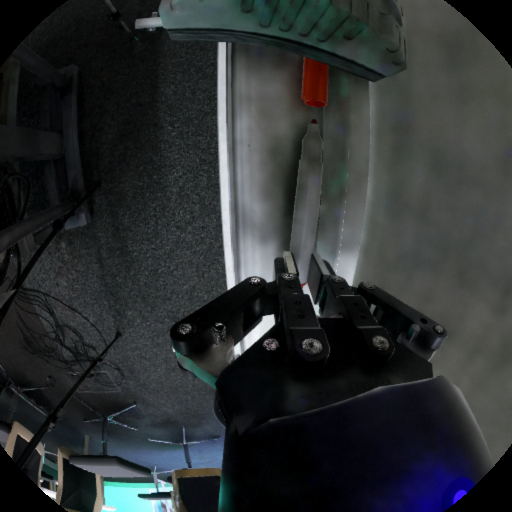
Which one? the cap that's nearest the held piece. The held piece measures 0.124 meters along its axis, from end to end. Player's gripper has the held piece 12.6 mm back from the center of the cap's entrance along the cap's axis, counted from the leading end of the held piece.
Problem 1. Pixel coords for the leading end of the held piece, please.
[314, 119]

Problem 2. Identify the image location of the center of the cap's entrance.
[315, 103]

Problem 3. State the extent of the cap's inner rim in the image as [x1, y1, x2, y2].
[305, 100, 325, 106]

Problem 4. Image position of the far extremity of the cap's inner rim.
[315, 106]

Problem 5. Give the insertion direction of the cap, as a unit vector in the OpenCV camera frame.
[0.08, -0.92, -0.38]

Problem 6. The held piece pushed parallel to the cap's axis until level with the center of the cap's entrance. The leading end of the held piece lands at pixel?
[315, 102]

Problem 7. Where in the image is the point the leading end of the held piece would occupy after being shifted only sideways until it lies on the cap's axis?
[314, 119]

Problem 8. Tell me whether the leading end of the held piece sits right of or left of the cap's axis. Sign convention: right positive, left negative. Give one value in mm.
-0.3

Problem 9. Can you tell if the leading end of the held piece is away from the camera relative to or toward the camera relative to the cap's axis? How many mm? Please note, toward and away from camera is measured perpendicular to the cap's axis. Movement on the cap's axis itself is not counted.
Unclear from this view: probably between 6.0 mm toward and 4.0 mm away. A closer look or another angle would help.

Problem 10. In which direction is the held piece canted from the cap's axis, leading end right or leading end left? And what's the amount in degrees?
Left, 1°

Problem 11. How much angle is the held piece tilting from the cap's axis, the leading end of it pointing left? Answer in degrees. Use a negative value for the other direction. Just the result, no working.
+1

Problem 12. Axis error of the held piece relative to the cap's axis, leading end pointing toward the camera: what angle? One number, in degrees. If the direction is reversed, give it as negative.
0

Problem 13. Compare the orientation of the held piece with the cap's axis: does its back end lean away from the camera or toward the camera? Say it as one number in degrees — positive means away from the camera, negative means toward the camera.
0
